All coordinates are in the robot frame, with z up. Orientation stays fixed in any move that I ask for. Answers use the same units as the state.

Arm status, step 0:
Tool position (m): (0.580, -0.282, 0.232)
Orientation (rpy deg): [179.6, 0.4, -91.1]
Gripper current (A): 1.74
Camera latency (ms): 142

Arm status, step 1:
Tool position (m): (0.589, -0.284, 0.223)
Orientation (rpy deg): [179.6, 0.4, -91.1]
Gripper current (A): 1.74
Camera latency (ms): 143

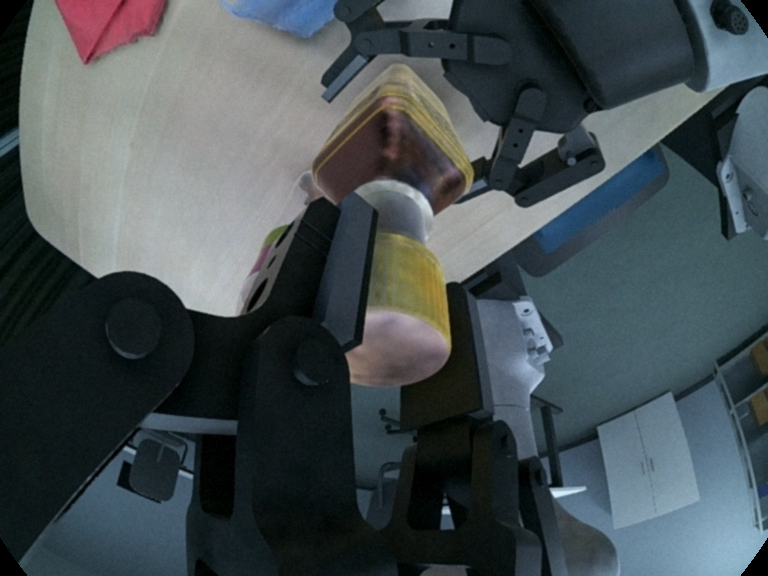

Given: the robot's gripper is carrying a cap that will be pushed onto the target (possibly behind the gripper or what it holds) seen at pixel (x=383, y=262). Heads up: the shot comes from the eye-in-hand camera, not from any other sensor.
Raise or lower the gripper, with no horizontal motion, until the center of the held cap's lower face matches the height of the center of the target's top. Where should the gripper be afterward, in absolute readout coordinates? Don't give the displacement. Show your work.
Now at (0.589, -0.284, 0.223)
Move by (0.000, 0.000, -0.012)
x: 0.589 + 0.000 = 0.589
y: -0.284 + 0.000 = -0.284
z: 0.223 - 0.012 = 0.211
So: (0.589, -0.284, 0.211)
